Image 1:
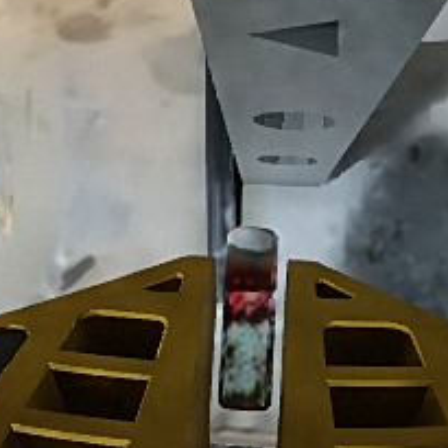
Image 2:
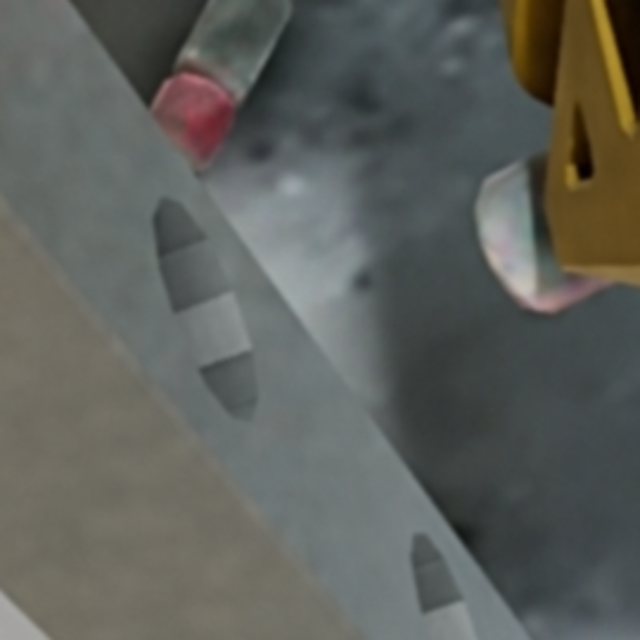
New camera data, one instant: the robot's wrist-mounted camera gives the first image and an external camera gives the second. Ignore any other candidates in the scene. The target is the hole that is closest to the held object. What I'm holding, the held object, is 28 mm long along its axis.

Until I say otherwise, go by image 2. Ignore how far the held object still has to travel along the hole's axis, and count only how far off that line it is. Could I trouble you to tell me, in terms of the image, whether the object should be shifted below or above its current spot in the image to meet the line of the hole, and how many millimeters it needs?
Above, 3.0 mm

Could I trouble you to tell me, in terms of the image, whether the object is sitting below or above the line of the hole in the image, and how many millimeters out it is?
Below, 3.0 mm

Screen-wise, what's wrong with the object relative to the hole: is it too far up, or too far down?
It's too far down on the screen.

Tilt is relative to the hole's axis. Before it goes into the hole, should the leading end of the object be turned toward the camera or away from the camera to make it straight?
toward

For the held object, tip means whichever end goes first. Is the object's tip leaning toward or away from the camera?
It's leaning away from the camera.

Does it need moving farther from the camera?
Yes.

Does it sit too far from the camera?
No.

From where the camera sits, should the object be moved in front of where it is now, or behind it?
behind

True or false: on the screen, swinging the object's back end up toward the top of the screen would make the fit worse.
True

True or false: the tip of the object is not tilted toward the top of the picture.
True
